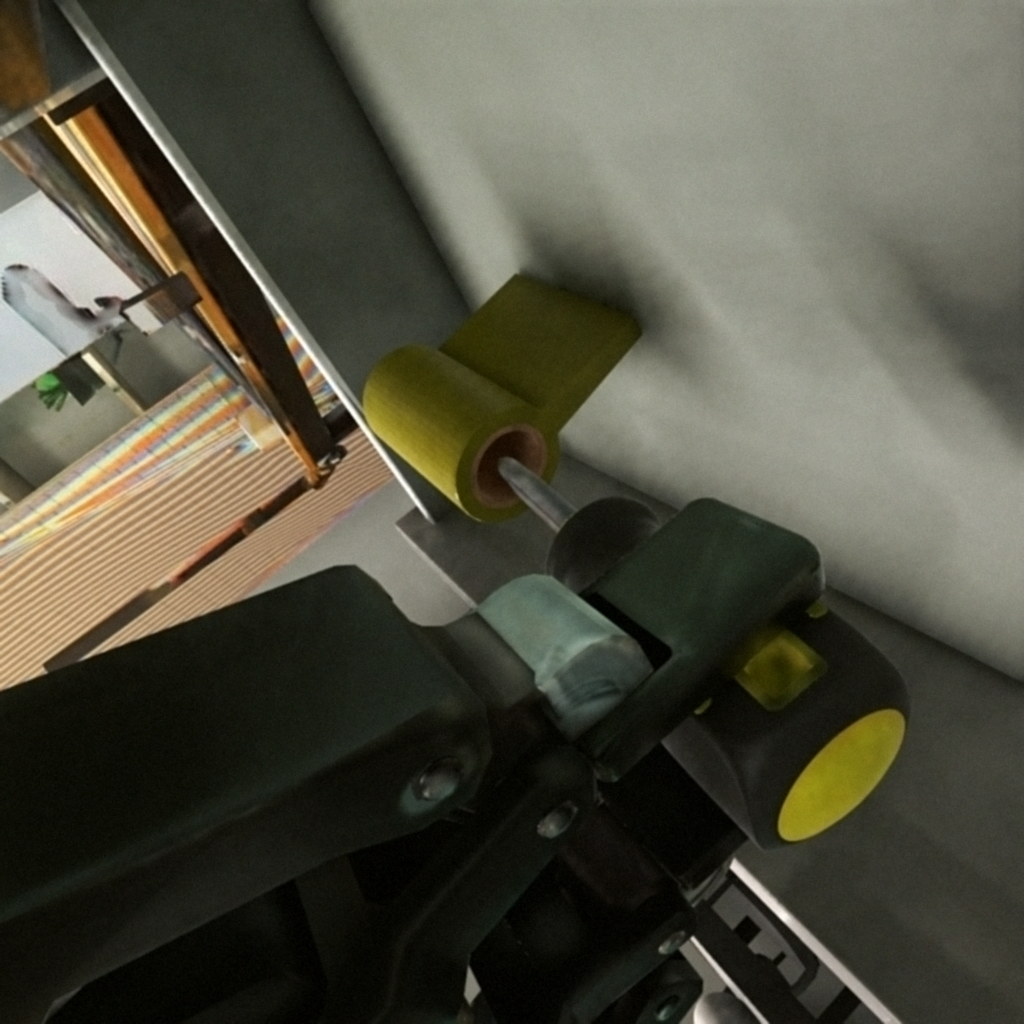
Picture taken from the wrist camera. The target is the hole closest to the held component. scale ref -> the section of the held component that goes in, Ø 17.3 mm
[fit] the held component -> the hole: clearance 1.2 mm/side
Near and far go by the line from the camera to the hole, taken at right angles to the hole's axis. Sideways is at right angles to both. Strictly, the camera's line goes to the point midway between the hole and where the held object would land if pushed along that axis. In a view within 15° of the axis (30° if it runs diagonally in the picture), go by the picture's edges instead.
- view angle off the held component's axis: 37°
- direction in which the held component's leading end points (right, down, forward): [-0.45, -0.46, 0.76]
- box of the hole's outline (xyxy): [477, 430, 541, 501]
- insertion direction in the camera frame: [-0.55, -0.44, 0.70]
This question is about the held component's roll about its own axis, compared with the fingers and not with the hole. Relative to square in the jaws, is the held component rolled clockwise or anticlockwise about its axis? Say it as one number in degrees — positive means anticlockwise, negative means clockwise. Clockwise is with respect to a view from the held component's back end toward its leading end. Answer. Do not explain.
10
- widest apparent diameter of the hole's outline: 78 px
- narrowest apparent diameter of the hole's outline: 56 px
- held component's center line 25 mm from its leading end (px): [553, 509]
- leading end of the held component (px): [499, 460]
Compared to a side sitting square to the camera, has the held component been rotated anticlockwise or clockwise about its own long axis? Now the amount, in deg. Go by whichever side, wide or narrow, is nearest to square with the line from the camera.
4° clockwise
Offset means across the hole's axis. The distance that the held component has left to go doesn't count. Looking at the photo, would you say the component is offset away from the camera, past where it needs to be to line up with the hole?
No
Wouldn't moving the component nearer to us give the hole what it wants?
No
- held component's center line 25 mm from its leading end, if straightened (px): [564, 507]
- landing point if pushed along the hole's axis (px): [481, 446]
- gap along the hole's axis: 8.4 mm
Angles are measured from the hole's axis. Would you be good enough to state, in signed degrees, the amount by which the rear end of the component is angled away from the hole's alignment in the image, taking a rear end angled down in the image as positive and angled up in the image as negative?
+4°
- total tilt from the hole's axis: 7°
